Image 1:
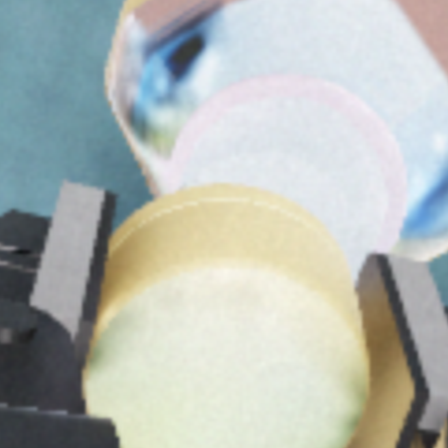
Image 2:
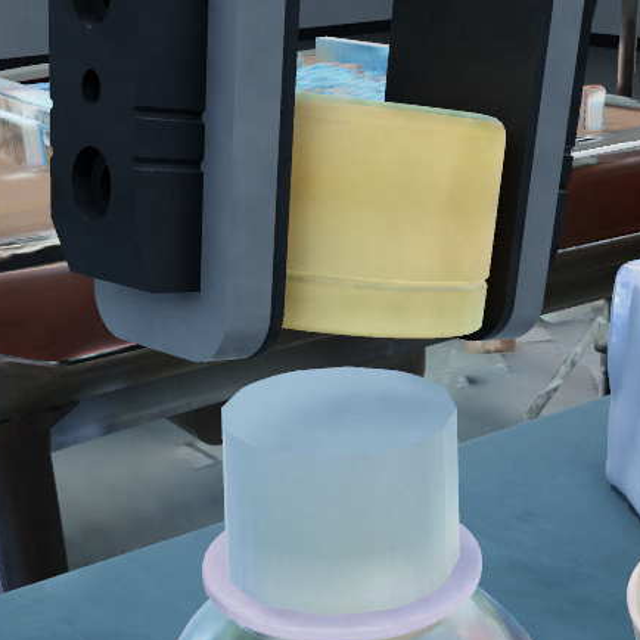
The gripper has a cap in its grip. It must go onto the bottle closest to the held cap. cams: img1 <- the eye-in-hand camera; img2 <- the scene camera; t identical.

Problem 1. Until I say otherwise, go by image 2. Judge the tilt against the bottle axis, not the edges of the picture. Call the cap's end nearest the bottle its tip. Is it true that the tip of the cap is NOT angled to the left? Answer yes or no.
no
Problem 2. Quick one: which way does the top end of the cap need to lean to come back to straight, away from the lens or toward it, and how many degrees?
Toward the lens, 9.6°
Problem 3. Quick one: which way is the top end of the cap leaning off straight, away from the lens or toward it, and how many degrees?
Away from the lens, 9.6°
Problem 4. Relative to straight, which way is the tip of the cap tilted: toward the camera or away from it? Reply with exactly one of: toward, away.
toward
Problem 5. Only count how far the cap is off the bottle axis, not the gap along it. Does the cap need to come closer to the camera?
No.
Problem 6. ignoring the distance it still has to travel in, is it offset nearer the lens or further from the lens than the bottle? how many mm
nearer the lens, 3.5 mm
